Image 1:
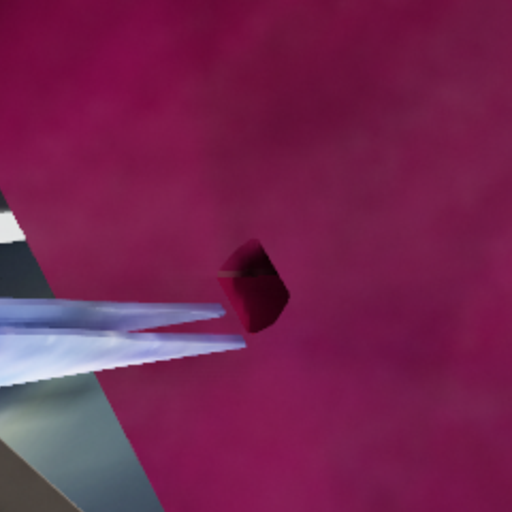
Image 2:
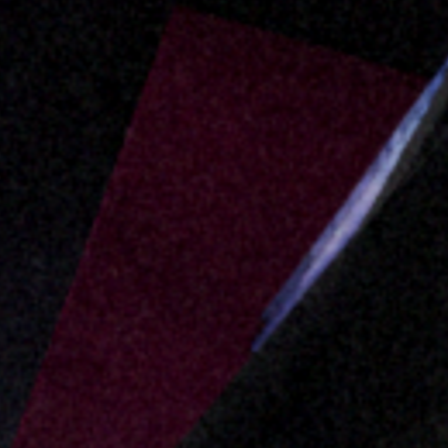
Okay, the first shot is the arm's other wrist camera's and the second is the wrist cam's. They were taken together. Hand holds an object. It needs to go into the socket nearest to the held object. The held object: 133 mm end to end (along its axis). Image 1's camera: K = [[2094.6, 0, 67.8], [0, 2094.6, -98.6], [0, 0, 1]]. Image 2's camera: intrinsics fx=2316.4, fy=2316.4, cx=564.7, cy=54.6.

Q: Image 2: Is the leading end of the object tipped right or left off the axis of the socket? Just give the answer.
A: Left
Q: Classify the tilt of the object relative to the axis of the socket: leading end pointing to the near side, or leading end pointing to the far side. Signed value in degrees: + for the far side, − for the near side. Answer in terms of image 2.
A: +9
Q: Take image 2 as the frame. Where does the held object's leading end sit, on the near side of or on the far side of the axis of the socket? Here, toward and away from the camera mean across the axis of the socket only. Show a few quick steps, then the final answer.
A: Image 2: leading end at [260, 332], socket at [284, 338]
Image 1: leading end at [230, 325], socket at [253, 287]
Let g be the gap along the axis, d the offset away from image 2's camera, and s the offset to the right in image 2
s ≈ -2.5 mm
In image 2 it looks -0.1 mm out along the axis: 0.67 g + 0.75 d + 0.01 s = -0.1
In image 1 it looks 3.2 mm across the axis (down is positive): -0.85 d - 0.52 s = 3.2
Solving: g = 2.4 mm, d = -2.2 mm
=> Near side
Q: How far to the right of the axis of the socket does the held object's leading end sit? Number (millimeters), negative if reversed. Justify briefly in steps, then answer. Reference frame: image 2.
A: Leading end at [260, 332], socket at [284, 338]
Gap along the axis ≈ 2.4 mm
Pushed straight in, it lands at [255, 348]
Its miss has a component of 25.3 px left
Scale that way ≈ 10.26 px/mm
Offset = 25.3 / 10.26 = 2.5 mm
=> -2.5
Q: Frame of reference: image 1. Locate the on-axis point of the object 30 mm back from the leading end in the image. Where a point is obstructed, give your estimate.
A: [78, 339]
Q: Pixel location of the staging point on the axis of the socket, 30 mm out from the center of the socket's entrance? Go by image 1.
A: [13, 296]
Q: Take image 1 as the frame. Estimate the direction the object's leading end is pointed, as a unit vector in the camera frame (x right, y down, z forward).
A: [0.45, 0.14, 0.88]
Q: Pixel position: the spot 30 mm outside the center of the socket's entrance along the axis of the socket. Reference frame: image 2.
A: [354, 125]
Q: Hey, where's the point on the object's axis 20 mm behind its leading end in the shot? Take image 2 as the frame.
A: [347, 238]
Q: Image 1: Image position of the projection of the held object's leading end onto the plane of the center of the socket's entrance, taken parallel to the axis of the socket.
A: [247, 324]
